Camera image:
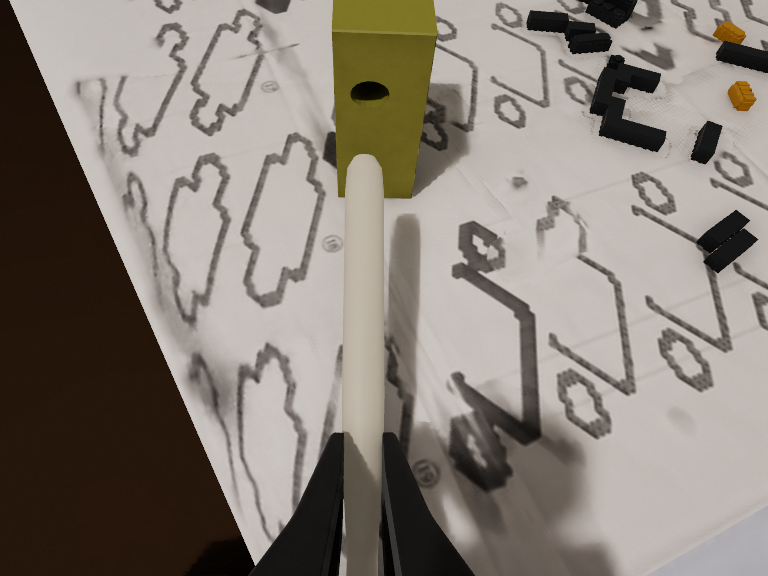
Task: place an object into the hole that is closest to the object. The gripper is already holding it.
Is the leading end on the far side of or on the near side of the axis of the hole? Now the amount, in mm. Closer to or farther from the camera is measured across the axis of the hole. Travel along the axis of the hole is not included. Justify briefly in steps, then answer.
Leading end at (364, 158), hole at (369, 94)
Gap along the axis ≈ 28.2 mm
Pushed straight in, it lands at (364, 98)
Its miss has a component of 4.1 px to the far side
Scale that way ≈ 2.36 px/mm
Offset = 4.1 / 2.36 = 1.7 mm
=> 1.7 mm to the far side
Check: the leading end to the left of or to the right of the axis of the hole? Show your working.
Leading end at (364, 158), hole at (369, 94)
Gap along the axis ≈ 28.2 mm
Pushed straight in, it lands at (364, 98)
Its miss has a component of 5.6 px left
Scale that way ≈ 2.86 px/mm
Offset = 5.6 / 2.86 = 2.0 mm
=> Left
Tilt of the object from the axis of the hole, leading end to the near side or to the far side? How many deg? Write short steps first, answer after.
If it were straight, the object would be seen about 46° from end-on
It's seen about 59° from end-on
Its tail end leans 59 - 46 = 13° to the far side, so its leading end points to the near side
=> 13 degrees to the near side
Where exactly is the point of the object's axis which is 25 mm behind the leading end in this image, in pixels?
(364, 229)
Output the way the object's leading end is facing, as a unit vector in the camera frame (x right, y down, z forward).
[-0.01, -0.96, 0.28]
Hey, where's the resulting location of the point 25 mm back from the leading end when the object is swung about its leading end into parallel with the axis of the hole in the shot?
(365, 220)
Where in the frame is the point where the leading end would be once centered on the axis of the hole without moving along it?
(370, 154)
